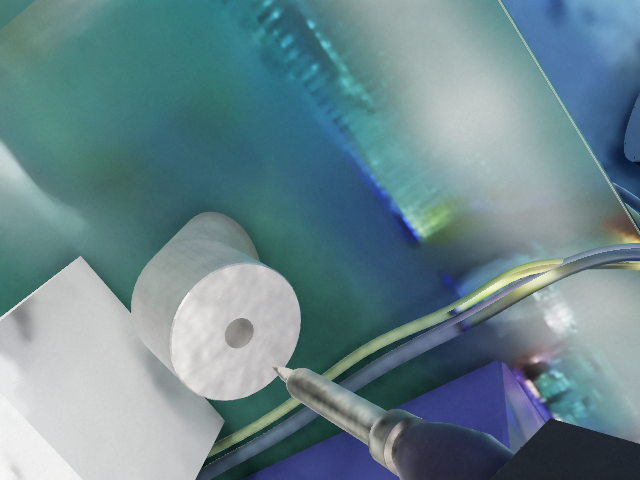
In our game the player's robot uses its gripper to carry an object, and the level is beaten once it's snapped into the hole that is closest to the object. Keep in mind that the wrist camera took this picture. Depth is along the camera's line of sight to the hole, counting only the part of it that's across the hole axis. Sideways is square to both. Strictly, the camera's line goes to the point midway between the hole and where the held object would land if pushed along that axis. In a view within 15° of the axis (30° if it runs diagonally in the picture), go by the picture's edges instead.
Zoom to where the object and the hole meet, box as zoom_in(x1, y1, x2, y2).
zoom_in(160, 250, 340, 430)
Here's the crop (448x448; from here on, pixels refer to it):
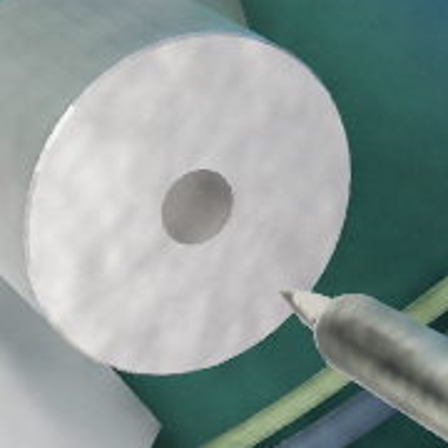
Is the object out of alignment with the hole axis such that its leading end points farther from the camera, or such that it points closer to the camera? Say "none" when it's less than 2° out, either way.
farther
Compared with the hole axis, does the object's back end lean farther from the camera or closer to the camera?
closer
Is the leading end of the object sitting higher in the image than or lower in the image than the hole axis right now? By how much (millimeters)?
2.0 mm lower
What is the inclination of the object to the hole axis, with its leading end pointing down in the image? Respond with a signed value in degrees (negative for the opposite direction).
+3
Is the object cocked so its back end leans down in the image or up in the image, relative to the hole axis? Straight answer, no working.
up
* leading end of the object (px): [283, 291]
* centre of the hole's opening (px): [197, 207]
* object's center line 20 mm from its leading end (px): [365, 340]
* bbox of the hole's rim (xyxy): [160, 169, 233, 245]
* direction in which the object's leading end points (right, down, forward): [-0.49, -0.10, 0.87]
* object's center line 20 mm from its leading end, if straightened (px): [373, 360]
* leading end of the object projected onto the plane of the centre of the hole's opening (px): [186, 218]
